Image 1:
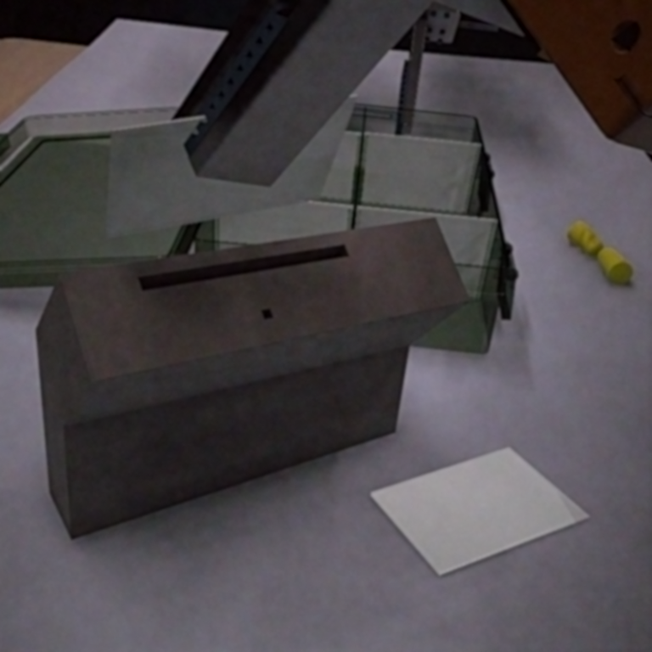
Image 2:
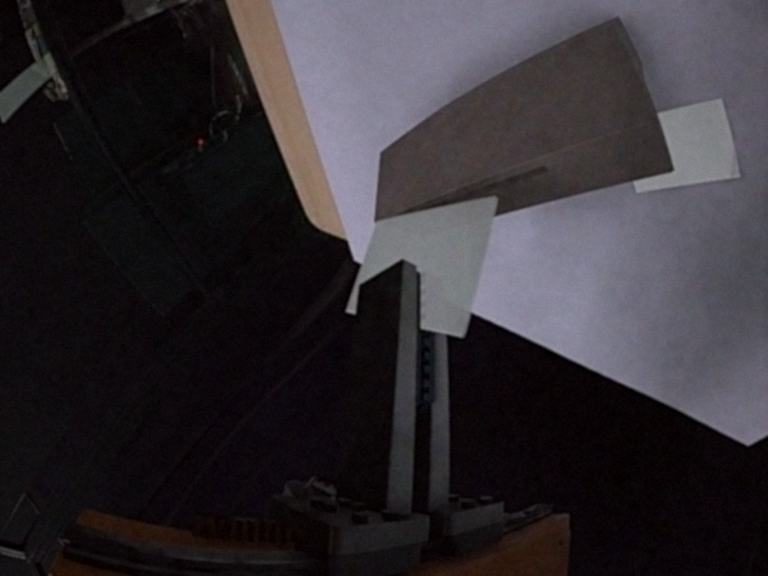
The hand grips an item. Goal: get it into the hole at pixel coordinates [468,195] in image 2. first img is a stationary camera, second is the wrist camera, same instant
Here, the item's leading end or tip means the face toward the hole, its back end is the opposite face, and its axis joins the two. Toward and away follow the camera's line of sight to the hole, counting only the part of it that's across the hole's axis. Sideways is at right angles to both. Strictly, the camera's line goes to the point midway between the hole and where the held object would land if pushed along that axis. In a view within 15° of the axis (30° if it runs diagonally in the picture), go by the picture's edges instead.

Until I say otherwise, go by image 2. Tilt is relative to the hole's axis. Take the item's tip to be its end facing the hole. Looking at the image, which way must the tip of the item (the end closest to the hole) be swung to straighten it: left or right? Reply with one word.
left
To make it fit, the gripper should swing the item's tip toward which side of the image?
Left
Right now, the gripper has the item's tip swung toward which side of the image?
Right
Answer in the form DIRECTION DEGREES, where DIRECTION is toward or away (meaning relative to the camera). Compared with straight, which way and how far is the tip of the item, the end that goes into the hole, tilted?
away 3
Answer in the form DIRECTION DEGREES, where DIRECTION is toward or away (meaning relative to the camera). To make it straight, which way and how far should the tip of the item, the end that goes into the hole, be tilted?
toward 3
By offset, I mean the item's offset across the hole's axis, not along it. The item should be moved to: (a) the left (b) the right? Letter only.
b
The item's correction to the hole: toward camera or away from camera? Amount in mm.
Away from camera, 2.9 mm.
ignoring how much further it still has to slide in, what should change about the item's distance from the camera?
make it farther
